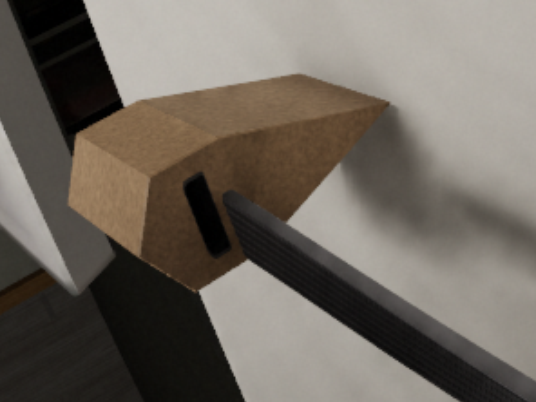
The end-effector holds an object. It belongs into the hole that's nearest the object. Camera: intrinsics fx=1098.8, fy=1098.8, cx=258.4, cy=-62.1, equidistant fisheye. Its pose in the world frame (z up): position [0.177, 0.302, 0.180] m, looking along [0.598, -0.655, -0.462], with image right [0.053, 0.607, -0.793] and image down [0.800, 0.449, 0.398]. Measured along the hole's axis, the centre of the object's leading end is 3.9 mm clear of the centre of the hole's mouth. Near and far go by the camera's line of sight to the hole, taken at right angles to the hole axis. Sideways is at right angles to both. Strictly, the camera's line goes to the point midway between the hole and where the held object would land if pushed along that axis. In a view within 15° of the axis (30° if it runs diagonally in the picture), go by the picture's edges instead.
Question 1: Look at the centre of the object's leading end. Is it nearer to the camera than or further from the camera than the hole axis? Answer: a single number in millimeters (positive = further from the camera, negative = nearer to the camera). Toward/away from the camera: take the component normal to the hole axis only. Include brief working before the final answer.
Leading end at x=235, y=222, hole at x=207, y=216
Gap along the axis ≈ 3.9 mm
Pushed straight in, it lands at x=225, y=216
Its miss has a component of 15.8 px further from the camera
Scale that way ≈ 4.31 px/mm
Offset = 15.8 / 4.31 = 3.7 mm
=> 3.7
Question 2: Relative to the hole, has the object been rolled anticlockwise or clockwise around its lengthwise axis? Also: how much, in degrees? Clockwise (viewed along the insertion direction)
Anticlockwise, 2 degrees
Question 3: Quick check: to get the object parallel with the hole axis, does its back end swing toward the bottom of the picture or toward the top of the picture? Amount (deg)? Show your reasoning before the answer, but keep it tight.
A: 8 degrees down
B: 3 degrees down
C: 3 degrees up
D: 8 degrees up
Leading end at x=235, y=222
50 mm back along its center line: x=400, y=331
If it were straight, that would be at x=406, y=315
The difference has a component of 17.2 px toward the bottom of the picture
At about 6.53 px/mm, that's 17.2 / 6.53 = 2.6 mm
Its back end leans asin(2.6 / 50) = 3° that way, so its leading end points toward the top of the picture
=> C
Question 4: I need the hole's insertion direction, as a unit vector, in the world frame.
[0.41, -0.91, 0.00]
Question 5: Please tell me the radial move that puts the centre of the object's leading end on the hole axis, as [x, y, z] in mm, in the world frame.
[-1.9, -0.9, 3.5]
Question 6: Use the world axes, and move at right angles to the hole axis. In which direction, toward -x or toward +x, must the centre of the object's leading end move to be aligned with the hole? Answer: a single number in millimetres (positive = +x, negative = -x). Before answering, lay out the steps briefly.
Move toward the bottom of the picture ≈ 1.8 mm, along [0.50, 0.23, 0.84]
Move further from the camera ≈ -3.7 mm, along [0.76, 0.35, -0.55]
x: 1.8 × 0.5 + -3.7 × 0.76 = -1.9 mm
=> -1.9
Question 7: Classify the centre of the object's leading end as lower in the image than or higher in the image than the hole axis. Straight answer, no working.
Higher
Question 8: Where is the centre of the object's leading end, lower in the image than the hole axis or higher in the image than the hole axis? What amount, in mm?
Higher, 1.8 mm
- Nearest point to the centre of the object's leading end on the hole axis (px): x=217, y=222
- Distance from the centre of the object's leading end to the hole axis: 4.1 mm
